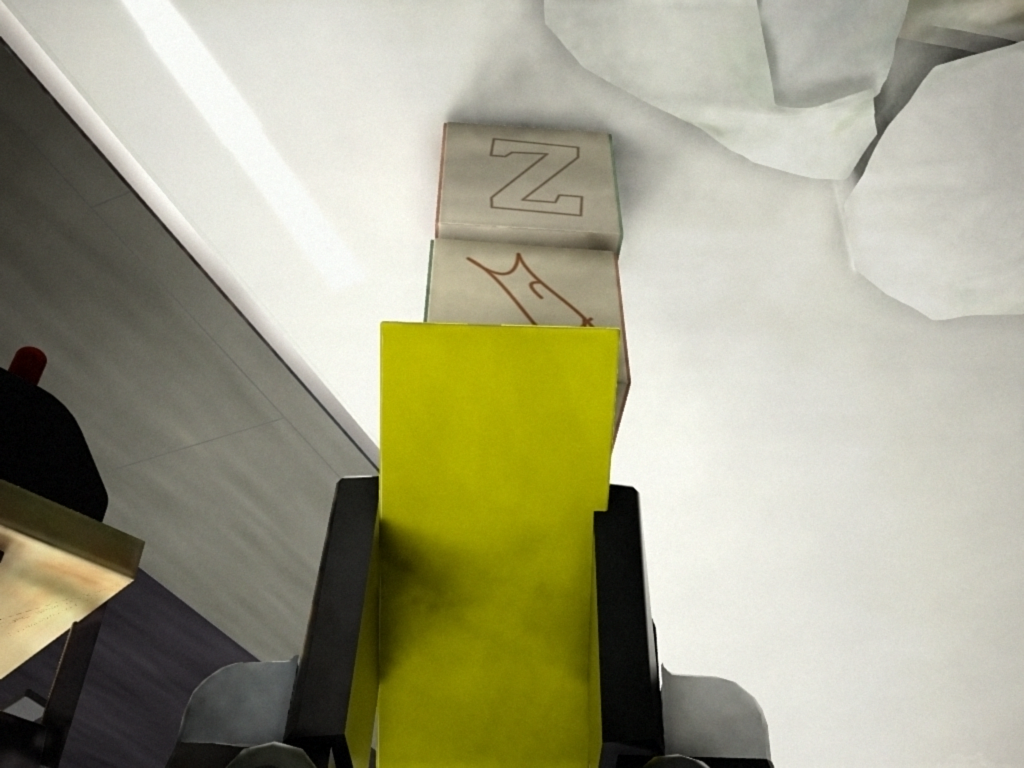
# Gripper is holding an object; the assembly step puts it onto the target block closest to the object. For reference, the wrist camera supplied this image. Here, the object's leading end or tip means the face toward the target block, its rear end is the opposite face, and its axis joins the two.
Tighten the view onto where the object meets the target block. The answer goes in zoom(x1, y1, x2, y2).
zoom(200, 180, 710, 690)
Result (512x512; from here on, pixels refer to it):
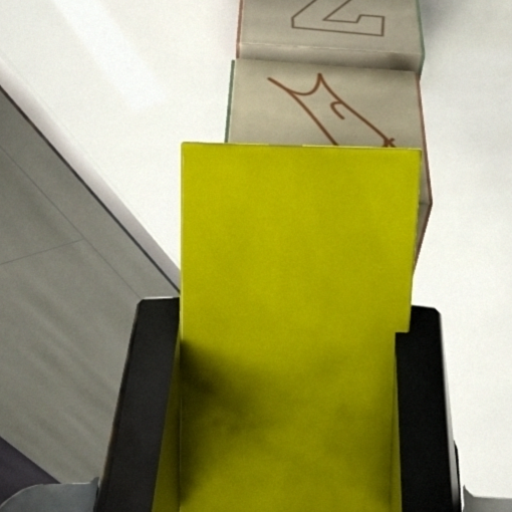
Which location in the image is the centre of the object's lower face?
(295, 321)
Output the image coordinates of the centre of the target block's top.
(317, 262)
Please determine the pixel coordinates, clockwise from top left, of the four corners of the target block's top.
(217, 188), (435, 202), (402, 325), (213, 315)
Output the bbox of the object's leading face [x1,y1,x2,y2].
[180, 139, 422, 460]
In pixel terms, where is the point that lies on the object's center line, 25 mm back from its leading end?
(290, 464)
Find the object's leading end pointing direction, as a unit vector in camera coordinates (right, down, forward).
[0.01, -0.61, 0.79]
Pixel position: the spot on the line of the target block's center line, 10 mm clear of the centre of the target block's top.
(317, 315)
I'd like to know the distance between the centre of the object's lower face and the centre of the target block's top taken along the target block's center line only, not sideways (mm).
13 mm
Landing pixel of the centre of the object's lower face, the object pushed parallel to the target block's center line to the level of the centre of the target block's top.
(296, 253)
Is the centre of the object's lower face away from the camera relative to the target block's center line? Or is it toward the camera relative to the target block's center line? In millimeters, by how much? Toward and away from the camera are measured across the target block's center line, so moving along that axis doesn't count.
Toward, 2 mm
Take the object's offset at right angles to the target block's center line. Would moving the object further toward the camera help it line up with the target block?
No
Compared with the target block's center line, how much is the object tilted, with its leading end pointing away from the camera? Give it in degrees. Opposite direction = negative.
+10
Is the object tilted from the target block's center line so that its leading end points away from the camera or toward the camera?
Away
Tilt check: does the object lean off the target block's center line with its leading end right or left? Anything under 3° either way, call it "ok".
ok
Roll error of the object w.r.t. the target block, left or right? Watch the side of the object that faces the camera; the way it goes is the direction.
Left
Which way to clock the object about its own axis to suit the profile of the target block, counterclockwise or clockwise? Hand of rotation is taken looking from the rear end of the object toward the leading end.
Clockwise
